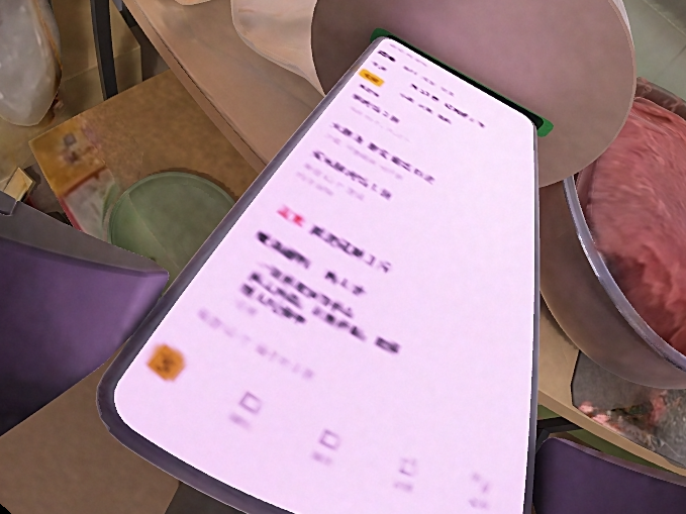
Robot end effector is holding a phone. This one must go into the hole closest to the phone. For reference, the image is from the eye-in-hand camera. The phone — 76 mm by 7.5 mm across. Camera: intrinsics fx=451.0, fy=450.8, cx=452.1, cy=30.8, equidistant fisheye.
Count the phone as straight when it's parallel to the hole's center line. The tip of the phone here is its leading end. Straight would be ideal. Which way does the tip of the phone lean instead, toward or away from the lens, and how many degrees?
Away from the lens, 13°
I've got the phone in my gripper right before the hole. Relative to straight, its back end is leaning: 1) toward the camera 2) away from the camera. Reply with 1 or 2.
1
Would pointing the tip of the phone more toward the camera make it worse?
No
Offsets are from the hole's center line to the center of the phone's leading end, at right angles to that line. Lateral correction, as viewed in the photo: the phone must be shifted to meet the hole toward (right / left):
Right
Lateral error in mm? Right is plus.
-3 mm
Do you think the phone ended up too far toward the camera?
Yes
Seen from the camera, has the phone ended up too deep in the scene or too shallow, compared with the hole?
Too shallow
